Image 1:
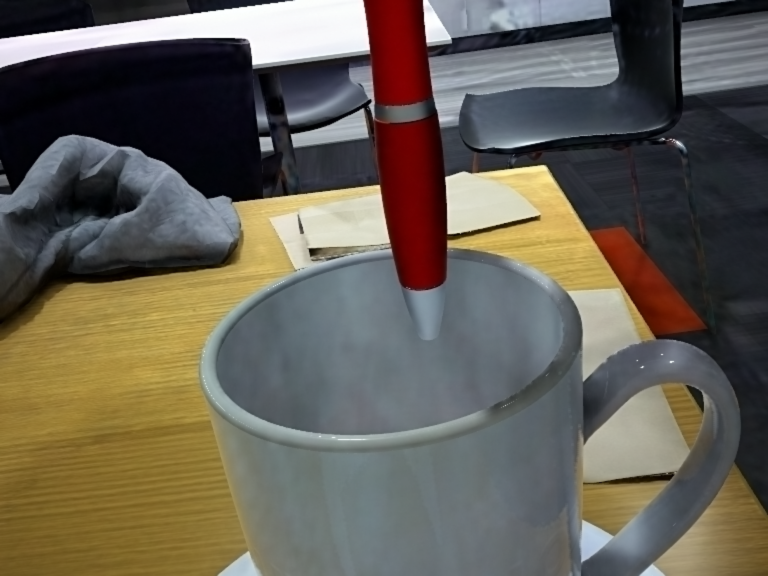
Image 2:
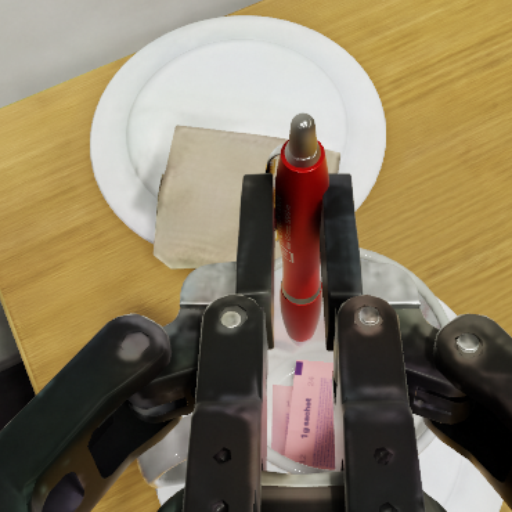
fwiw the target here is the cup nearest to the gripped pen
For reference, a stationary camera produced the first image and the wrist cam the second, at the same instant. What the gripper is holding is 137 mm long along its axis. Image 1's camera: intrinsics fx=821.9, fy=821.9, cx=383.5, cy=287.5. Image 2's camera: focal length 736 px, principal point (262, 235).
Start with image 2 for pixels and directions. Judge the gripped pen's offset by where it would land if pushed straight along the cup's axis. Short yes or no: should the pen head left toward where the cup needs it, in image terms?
No
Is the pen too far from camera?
Yes
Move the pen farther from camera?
No
